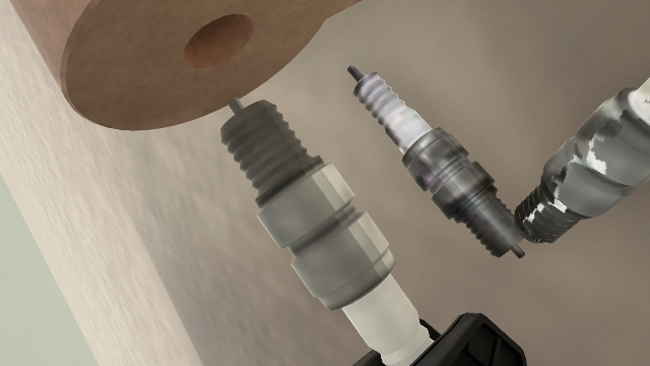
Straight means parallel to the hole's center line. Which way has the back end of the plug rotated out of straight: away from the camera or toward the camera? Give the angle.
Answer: Away from the camera, 9°

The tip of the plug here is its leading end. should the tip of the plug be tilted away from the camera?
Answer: yes

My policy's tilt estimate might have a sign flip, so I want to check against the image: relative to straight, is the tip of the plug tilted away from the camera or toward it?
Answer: The tip is tilted toward the camera.

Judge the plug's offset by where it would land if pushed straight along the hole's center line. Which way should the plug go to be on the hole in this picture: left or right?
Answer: right

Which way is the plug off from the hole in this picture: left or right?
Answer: left

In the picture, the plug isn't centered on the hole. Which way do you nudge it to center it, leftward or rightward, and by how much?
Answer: Rightward, 4 mm

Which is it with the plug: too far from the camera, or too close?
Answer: Too far from the camera, 4 mm.

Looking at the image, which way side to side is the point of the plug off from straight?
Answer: Left

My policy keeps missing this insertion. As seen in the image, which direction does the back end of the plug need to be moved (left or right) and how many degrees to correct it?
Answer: Left, 3 degrees
